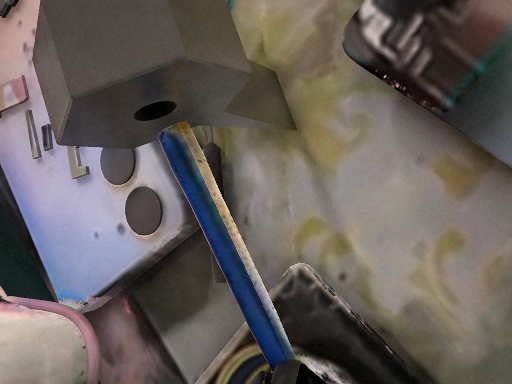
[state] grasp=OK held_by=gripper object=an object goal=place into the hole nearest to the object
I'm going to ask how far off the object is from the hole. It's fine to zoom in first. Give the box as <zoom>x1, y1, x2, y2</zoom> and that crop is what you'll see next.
<zoom>100, 70, 270, 240</zoom>
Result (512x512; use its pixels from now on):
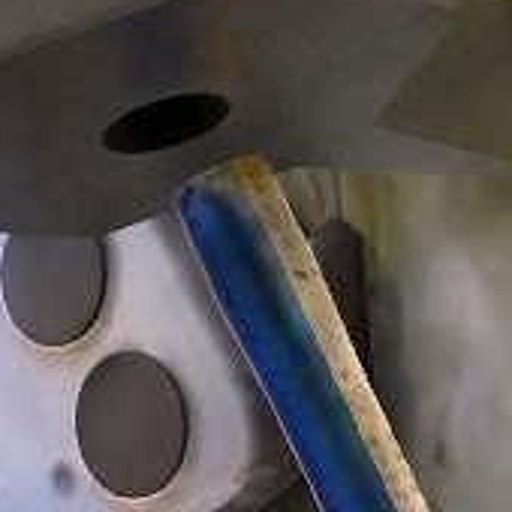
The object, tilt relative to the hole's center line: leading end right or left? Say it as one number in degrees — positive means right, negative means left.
-7
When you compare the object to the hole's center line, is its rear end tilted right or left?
right
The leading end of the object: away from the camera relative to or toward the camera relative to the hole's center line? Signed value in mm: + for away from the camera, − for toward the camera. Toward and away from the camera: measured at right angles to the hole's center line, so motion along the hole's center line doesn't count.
6.9
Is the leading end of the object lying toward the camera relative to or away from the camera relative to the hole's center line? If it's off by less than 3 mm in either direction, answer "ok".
away
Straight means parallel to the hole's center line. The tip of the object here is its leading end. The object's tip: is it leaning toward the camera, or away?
toward
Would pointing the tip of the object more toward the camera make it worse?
Yes
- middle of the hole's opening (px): (166, 124)
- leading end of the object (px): (218, 180)
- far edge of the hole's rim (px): (174, 146)
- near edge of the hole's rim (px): (158, 100)
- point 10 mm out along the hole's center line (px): (207, 246)
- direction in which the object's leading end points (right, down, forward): [-0.43, -0.89, 0.10]
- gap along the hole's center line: 3.1 mm
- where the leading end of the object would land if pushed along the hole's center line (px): (206, 144)
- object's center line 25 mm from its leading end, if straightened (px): (317, 478)
